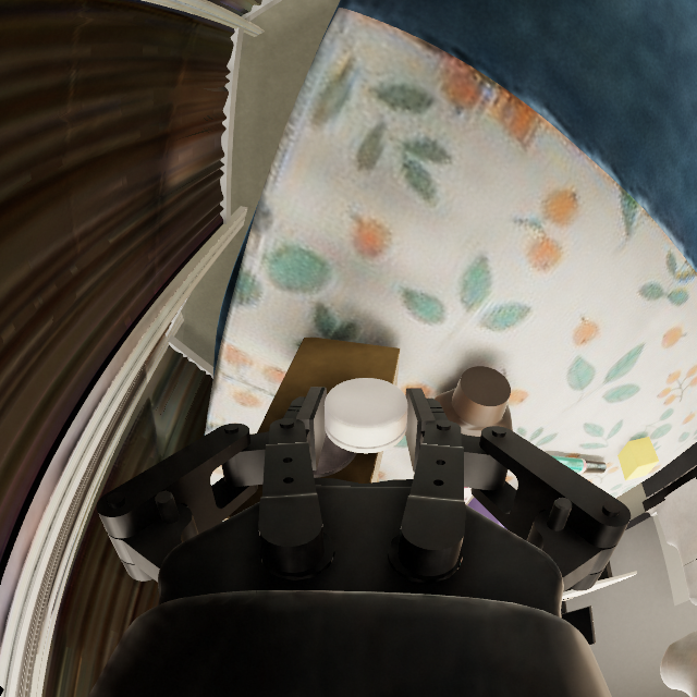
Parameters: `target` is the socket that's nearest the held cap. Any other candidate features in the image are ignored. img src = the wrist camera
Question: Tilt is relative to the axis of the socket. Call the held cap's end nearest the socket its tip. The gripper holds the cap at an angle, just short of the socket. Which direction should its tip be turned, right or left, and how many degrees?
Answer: Right, 2.7 degrees

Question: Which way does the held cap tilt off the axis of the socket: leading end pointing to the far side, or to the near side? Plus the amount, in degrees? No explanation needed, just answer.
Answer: Near side, 13.3°

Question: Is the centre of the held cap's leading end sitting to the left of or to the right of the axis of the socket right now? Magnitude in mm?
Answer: Right, 23.8 mm

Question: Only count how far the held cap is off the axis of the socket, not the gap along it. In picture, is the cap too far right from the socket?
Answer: Yes

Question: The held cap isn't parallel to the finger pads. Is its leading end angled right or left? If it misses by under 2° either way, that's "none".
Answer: none
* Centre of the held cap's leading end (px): (365, 424)
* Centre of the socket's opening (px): (315, 437)
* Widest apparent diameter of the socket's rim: 83 px
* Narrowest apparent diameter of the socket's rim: 68 px
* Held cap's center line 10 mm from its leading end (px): (366, 407)
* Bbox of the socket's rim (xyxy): [275, 405, 357, 474]
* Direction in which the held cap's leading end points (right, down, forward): [0.02, 0.88, 0.48]
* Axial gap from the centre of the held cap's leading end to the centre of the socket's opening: 9.4 mm
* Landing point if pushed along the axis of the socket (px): (365, 435)
